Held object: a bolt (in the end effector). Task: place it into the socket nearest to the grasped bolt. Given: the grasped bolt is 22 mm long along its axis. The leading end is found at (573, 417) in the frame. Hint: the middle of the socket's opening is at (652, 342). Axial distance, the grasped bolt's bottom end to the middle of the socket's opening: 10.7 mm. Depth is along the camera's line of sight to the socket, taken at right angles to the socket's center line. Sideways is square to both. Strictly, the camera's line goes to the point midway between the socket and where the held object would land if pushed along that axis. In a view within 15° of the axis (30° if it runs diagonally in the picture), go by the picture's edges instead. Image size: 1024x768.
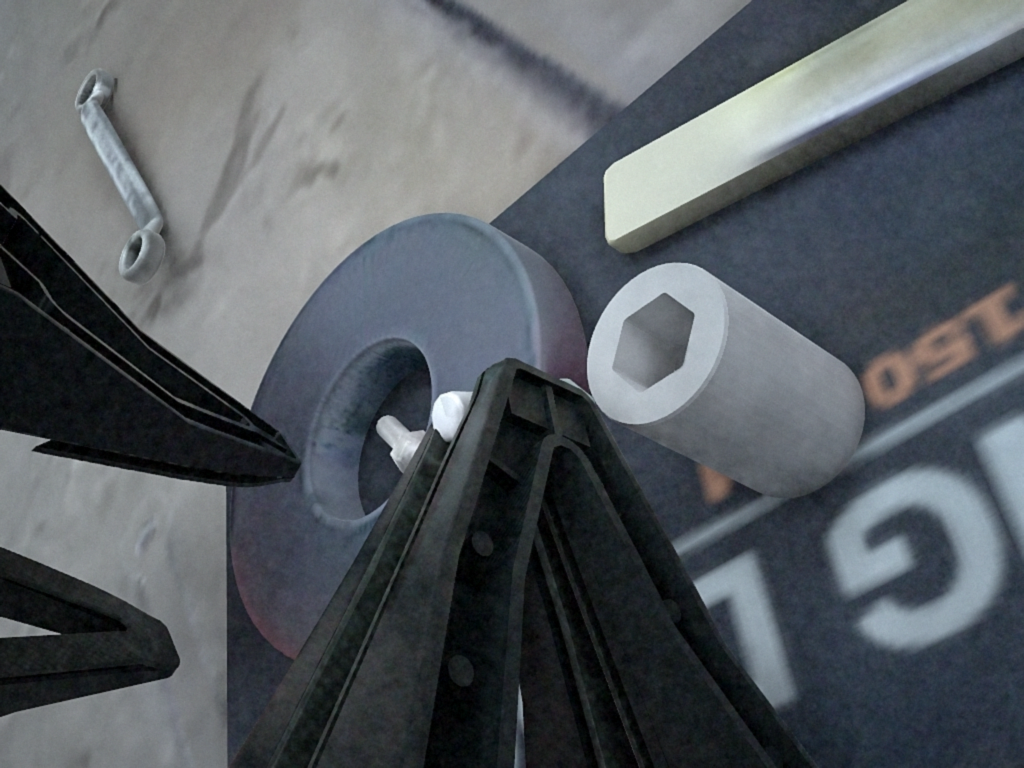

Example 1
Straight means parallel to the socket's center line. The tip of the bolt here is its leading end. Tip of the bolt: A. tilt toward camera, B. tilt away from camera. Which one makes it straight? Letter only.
A

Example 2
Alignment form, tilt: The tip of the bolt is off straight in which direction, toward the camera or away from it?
The tip is off straight by 7° away from the camera.

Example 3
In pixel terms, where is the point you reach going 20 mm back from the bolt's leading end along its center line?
(455, 417)

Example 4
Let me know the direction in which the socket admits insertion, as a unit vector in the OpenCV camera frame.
[0.69, 0.33, 0.64]

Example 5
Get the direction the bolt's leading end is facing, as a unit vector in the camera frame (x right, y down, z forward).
[0.73, 0.01, 0.68]

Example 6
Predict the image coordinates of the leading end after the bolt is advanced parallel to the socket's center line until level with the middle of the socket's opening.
(626, 442)
